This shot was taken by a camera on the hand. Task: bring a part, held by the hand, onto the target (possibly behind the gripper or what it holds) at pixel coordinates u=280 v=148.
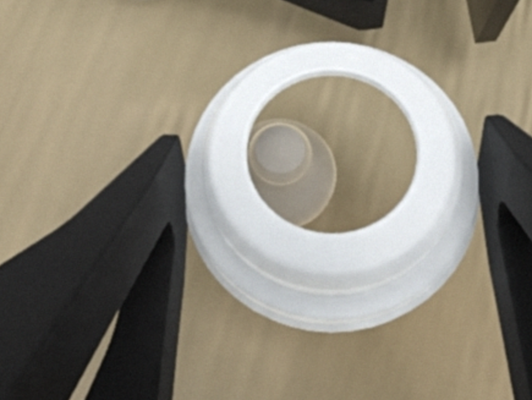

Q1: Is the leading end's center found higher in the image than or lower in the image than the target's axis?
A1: lower

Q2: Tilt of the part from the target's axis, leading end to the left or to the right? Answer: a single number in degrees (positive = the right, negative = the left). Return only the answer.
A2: 4

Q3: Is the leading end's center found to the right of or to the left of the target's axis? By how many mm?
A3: right, 9.4 mm

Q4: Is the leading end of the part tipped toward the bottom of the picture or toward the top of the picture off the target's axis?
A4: down

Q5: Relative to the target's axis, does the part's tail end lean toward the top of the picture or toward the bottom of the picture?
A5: up

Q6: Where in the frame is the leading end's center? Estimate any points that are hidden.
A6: (331, 187)

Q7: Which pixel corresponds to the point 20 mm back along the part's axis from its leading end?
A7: (332, 156)

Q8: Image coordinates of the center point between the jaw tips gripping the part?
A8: (331, 154)

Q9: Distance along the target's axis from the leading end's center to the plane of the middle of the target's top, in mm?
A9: Can't tell exactly from nearly end-on: roughly 0 to 12 mm. A look from the side would settle it.

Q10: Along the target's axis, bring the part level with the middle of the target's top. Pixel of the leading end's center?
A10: (328, 194)
